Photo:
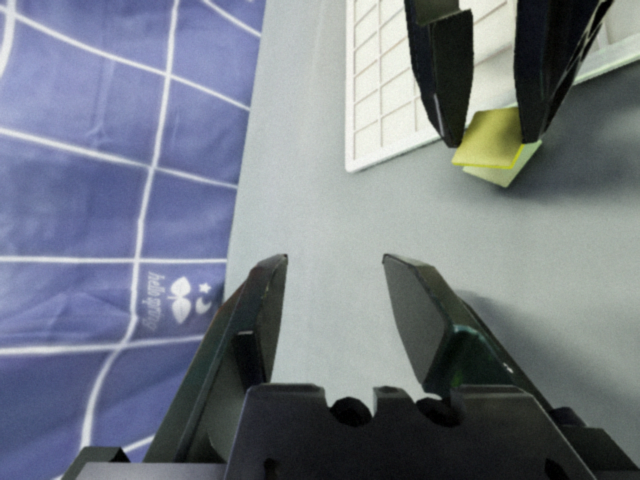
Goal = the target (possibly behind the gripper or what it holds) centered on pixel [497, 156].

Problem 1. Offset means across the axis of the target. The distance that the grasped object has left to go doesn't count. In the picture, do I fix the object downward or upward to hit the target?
Fix it upward in the picture.
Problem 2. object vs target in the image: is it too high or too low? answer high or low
low
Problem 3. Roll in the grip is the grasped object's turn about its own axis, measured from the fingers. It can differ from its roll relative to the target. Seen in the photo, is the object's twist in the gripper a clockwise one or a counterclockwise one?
It's a clockwise twist.
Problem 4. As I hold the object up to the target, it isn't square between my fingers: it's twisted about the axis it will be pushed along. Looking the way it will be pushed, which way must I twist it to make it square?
Counterclockwise
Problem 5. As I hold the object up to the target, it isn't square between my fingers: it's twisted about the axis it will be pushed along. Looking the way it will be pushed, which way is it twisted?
Clockwise
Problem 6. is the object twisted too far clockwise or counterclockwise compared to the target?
counterclockwise
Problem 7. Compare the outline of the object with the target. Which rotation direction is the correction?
Clockwise
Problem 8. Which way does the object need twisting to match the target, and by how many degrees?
Clockwise, 12.2°
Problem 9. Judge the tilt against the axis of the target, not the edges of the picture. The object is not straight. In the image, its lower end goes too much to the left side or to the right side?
right
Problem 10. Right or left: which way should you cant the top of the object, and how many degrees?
Right, 4.6 degrees
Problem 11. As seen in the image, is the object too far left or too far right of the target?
Too far right
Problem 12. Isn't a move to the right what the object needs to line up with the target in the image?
No
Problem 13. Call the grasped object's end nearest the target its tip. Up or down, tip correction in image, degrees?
Up 8.3°
